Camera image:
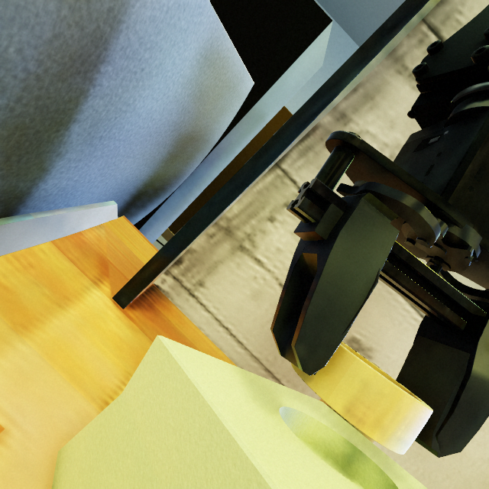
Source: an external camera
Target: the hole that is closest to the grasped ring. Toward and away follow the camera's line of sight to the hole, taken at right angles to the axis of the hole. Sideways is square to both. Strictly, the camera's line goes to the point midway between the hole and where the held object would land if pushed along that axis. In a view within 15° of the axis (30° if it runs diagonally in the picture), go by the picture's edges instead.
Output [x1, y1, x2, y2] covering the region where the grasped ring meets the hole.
[150, 199, 440, 489]
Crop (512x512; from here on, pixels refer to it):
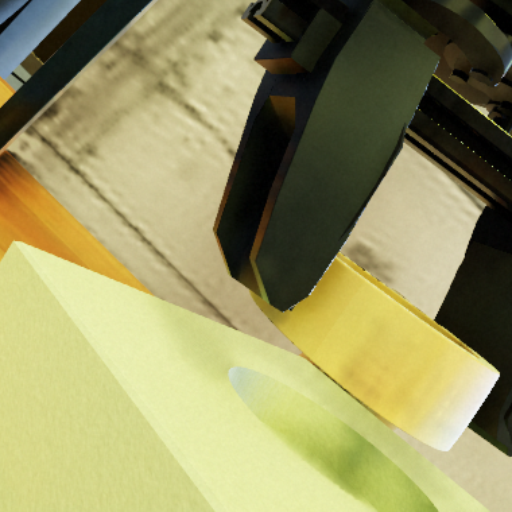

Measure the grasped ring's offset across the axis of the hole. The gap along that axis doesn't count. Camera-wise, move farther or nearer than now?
Farther

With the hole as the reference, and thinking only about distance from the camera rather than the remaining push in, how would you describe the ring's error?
Closer to the camera than the target

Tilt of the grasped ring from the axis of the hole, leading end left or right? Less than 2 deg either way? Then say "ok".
Left

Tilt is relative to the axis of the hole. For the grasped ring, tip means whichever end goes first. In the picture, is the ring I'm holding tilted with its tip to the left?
Yes

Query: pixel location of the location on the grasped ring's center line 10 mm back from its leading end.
(374, 313)

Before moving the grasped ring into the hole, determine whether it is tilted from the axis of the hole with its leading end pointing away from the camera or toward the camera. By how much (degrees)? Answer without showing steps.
Away, 2 deg

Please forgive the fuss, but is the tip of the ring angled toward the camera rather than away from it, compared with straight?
No

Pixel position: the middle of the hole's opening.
(330, 440)

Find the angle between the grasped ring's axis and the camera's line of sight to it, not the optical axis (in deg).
81 deg

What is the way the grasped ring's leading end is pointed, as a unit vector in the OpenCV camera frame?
[-0.58, 0.82, -0.03]

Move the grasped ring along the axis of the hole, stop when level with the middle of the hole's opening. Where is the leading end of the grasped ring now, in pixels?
(306, 427)

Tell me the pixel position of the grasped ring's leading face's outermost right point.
(449, 447)

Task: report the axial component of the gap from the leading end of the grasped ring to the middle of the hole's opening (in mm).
13.3 mm

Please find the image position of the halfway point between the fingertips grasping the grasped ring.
(351, 354)

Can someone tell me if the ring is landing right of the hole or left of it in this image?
It's landing left of it.

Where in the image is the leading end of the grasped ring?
(342, 360)
